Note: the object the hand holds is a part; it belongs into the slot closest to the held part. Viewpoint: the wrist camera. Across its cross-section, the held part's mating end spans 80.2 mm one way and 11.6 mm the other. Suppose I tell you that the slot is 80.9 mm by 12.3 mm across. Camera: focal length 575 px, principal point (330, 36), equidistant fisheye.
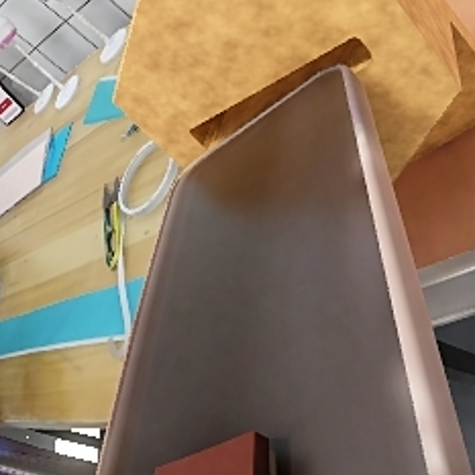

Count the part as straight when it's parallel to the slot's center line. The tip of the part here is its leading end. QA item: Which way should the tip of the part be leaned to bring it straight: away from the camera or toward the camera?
The tip should be leaned 14° toward the camera.
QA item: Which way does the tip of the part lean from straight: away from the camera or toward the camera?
The tip leans 14° away from the camera.
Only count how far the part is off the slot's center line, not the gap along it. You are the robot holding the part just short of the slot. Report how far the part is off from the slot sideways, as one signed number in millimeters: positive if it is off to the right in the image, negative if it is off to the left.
-1 mm
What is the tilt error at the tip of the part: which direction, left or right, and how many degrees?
Left, 5°
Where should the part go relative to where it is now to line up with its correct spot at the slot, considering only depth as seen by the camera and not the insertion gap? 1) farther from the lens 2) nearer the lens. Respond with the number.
2
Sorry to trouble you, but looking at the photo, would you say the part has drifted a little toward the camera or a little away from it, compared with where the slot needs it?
away
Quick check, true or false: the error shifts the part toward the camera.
False
